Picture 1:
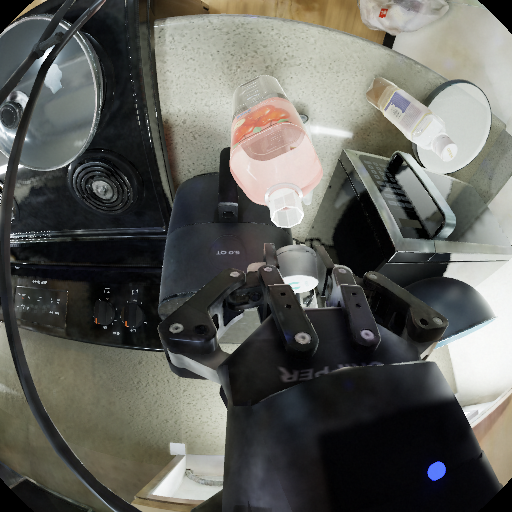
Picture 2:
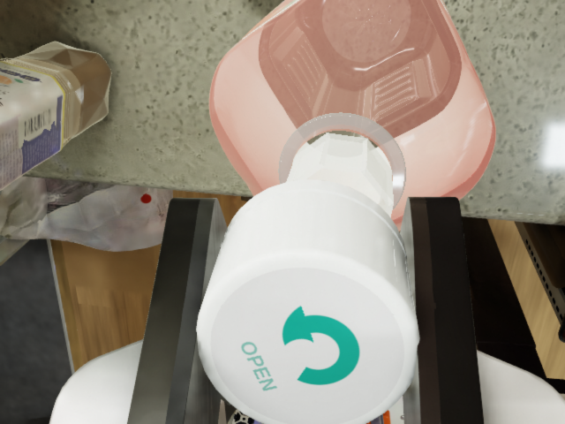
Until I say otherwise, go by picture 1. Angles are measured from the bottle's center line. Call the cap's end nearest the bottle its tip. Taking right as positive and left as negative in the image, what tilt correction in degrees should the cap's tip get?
-4°
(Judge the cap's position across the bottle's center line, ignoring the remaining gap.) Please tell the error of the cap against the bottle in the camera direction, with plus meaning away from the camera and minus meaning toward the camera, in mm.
+7 mm
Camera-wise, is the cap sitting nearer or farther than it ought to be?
farther
